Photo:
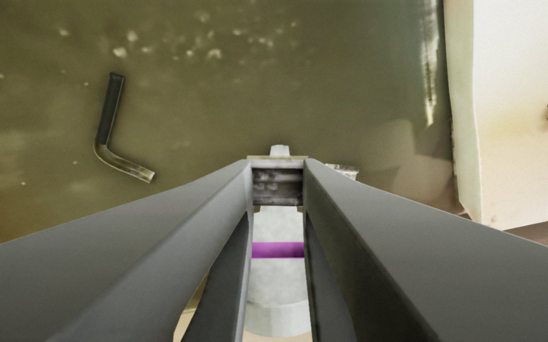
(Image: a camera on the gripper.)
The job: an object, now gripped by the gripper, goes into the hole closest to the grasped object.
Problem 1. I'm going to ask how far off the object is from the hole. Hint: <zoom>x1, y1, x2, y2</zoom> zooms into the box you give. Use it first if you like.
<zoom>220, 140, 390, 310</zoom>
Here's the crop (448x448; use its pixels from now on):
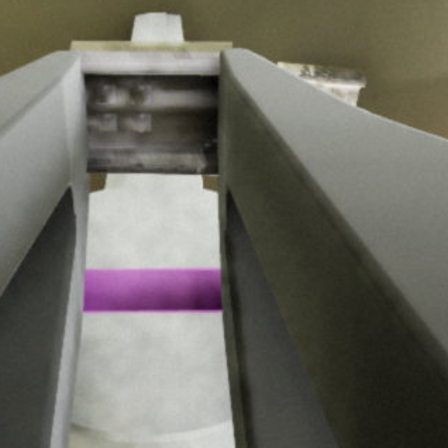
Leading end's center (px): (153, 167)
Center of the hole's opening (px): (150, 290)
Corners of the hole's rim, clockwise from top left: (75, 270), (228, 270), (231, 310), (70, 311)
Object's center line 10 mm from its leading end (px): (151, 81)
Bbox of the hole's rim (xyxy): [70, 270, 231, 311]
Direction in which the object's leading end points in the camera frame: [0.03, 0.86, 0.51]
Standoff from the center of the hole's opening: 19 mm
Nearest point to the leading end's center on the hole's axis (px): (146, 154)
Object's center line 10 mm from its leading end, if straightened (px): (151, 81)
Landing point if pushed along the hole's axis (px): (157, 304)

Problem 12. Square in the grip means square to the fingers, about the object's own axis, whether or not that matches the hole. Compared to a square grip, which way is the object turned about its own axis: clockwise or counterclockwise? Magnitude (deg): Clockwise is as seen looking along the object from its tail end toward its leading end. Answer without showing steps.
Clockwise, 3°

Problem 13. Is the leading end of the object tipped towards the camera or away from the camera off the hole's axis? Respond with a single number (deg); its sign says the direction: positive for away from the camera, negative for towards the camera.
-1

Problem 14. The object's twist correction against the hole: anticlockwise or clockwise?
The twist correction is anticlockwise.

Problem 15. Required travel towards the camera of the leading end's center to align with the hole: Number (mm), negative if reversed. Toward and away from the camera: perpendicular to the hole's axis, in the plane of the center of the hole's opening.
-2
